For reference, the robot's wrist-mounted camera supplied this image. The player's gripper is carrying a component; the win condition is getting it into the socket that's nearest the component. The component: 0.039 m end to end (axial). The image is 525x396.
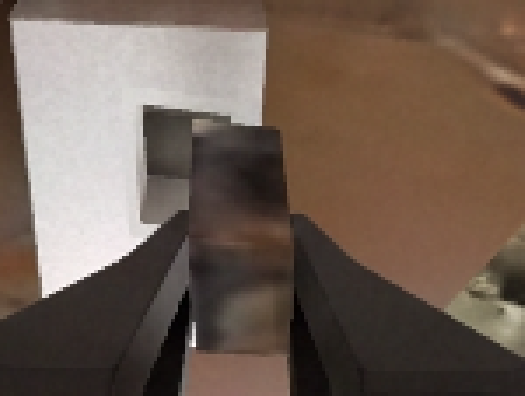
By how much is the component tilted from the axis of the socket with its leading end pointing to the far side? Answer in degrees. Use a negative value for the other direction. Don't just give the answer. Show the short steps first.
If it were straight, the component would be seen about 30° from end-on
It's seen about 28° from end-on
Its rear end leans 30 - 28 = 2° to the near side, so its leading end points to the far side
So: 2
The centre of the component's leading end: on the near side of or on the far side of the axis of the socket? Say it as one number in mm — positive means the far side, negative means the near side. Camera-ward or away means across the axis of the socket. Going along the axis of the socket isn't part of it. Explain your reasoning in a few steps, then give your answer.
Leading end at [236, 182], socket at [185, 171]
Gap along the axis ≈ 13.8 mm
Pushed straight in, it lands at [234, 152]
Its miss has a component of 19.9 px to the near side
Scale that way ≈ 3.96 px/mm
Offset = 19.9 / 3.96 = 5.0 mm
So: -5.0
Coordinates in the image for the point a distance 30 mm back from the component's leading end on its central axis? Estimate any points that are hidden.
[242, 260]
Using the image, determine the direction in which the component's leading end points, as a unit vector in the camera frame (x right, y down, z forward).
[-0.11, -0.53, 0.84]
